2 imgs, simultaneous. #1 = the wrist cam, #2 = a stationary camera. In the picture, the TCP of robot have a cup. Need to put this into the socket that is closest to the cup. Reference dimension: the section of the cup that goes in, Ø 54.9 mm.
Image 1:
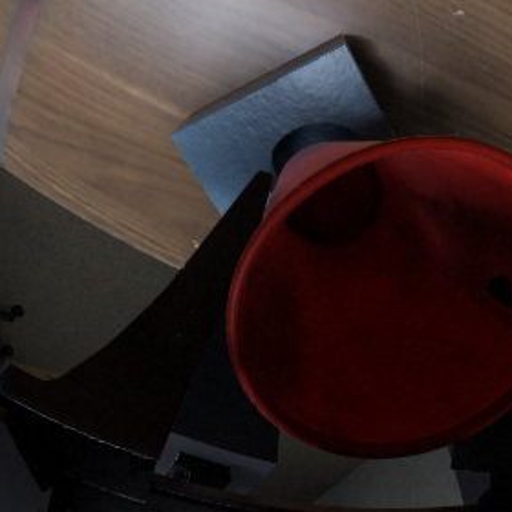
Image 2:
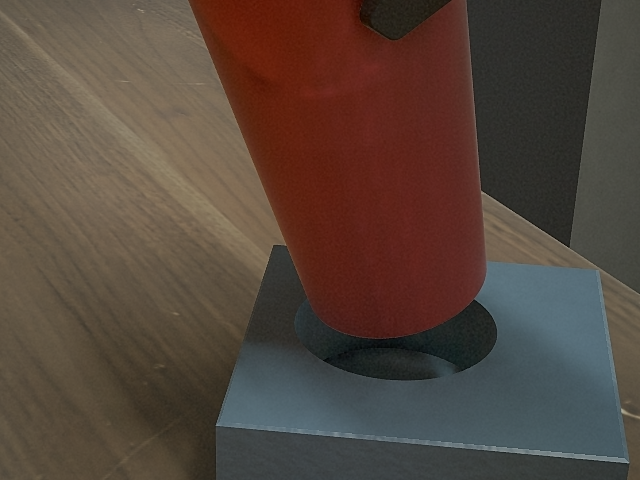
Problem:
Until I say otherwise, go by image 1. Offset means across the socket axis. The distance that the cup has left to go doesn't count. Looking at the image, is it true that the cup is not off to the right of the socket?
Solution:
No
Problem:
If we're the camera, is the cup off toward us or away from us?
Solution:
away from us
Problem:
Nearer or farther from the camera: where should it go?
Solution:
nearer
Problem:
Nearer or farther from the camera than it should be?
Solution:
farther
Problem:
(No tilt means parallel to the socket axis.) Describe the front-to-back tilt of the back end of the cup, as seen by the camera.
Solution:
Leaning toward the camera
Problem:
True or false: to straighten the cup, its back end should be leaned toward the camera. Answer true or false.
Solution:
false
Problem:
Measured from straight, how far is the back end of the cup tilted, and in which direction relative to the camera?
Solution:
15°, toward the camera
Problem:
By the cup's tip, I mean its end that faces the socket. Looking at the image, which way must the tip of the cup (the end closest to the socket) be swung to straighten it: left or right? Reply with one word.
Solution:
right
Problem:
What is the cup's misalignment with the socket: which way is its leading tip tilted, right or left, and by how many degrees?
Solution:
Left, 7 degrees
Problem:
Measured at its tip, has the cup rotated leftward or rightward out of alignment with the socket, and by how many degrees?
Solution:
Leftward, 7°
